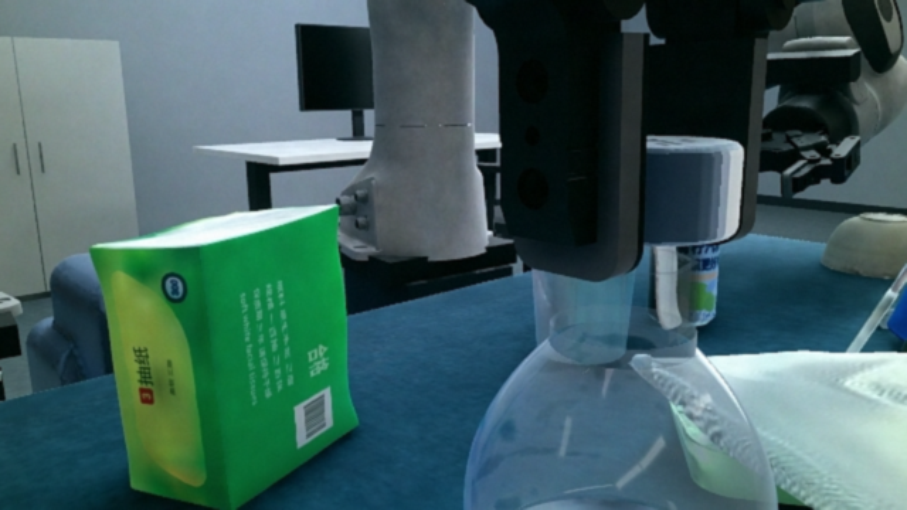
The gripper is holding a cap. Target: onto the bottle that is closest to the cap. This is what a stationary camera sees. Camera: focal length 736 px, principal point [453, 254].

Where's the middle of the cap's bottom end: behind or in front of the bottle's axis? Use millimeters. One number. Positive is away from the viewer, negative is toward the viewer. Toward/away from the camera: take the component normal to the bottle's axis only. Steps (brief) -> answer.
Leading end at [646, 230], bottle at [624, 258]
Gap along the axis ≈ 4.6 mm
Pushed straight on, it lands at [645, 255]
Its miss has a component of 4.1 px away from the viewer
Scale that way ≈ 1.2 px/mm
Offset = 4.1 / 1.2 = 3.4 mm
=> 3.4

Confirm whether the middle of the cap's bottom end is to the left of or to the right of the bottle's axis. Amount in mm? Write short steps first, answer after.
Leading end at [646, 230], bottle at [624, 258]
Gap along the axis ≈ 4.6 mm
Pushed straight on, it lands at [645, 255]
Its miss has a component of 20.9 px to the right
Scale that way ≈ 5.74 px/mm
Offset = 20.9 / 5.74 = 3.6 mm
=> right, 3.6 mm

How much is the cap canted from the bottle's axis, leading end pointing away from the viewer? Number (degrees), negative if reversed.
0

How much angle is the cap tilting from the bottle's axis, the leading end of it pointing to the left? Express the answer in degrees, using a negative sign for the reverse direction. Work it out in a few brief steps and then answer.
Leading end at [646, 230]
10 mm back along its center line: [649, 175]
If it were straight, that would be at [649, 175]
The difference has a component of 0.1 px to the left
At about 5.85 px/mm, that's 0.1 / 5.85 = 0.0 mm
Its upper end leans asin(0.0 / 10) = 0° that way
=> 0

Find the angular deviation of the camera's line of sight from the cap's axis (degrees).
79°
